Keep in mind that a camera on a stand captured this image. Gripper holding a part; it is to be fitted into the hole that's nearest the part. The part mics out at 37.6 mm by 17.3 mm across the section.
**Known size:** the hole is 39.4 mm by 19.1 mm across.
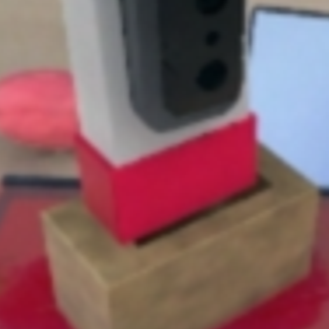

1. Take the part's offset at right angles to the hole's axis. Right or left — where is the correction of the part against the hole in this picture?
Right
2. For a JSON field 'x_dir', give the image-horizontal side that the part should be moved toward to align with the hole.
right
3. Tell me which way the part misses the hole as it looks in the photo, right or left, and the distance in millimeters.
Left, 3.6 millimeters
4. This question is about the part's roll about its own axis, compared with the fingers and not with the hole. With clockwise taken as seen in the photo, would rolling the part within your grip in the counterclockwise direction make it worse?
Yes
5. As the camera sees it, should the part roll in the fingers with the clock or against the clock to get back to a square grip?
with the clock
